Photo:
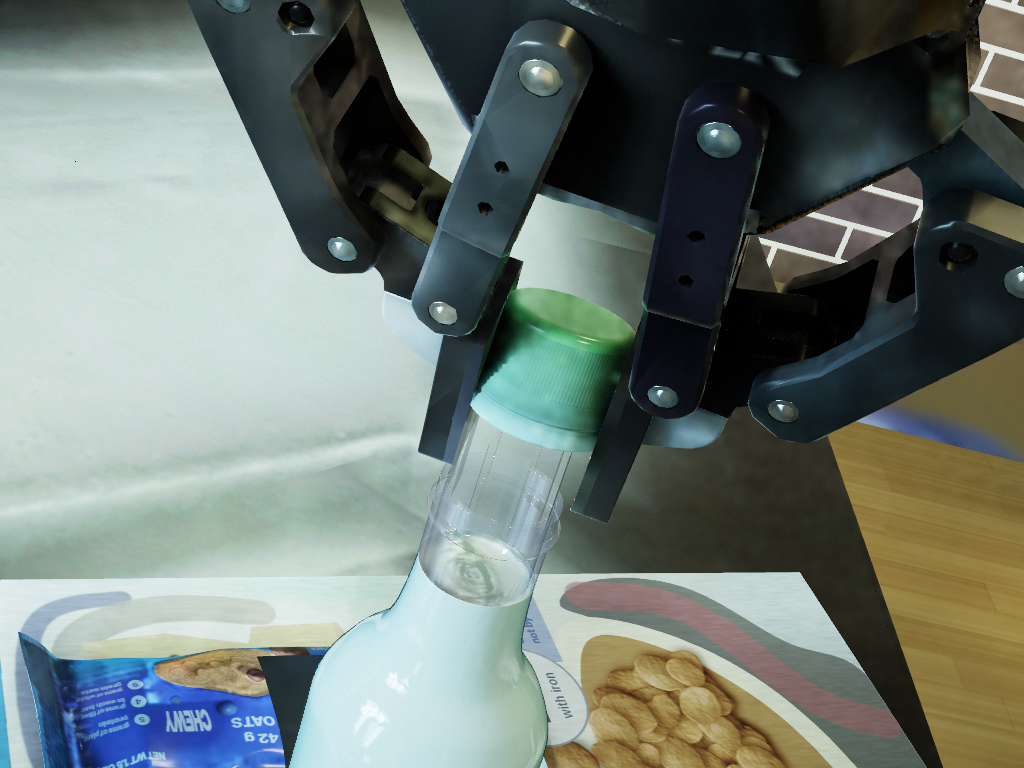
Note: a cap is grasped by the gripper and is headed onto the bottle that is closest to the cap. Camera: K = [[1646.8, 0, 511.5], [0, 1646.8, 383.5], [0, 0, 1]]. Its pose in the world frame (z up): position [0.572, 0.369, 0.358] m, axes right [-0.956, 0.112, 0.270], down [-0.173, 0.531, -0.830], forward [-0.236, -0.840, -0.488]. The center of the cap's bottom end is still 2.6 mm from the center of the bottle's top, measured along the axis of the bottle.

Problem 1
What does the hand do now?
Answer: Swing the cap's top 9.9° toward the camera, pivoting on its lower end. Shift the cap 0.0018 m left. Then slide it straight on.
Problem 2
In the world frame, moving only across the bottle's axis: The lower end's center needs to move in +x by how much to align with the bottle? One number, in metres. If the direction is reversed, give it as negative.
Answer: +0.0019
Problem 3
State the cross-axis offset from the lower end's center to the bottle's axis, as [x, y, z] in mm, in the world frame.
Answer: [1.9, 0.1, 0.0]
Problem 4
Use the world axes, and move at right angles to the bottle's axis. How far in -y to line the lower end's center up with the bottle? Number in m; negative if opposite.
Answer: -0.0001
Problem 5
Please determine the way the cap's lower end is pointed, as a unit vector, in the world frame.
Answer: [0.06, 0.16, -0.99]
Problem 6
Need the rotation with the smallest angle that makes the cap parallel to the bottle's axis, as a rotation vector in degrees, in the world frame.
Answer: [-9, 4, 0]
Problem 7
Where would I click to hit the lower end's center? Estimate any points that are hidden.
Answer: (536, 418)
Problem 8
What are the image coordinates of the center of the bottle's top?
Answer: (522, 429)
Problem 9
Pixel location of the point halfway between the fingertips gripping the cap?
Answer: (526, 454)
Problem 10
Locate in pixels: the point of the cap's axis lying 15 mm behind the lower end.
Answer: (563, 342)
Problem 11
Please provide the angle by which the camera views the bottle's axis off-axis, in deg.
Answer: 59.4
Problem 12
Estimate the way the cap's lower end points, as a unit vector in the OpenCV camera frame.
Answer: [-0.31, 0.89, 0.33]
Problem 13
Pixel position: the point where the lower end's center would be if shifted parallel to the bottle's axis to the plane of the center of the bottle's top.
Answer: (532, 430)
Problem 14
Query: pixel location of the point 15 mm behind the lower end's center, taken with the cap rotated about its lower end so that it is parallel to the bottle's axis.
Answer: (560, 347)
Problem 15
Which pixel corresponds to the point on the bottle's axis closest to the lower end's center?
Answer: (525, 417)
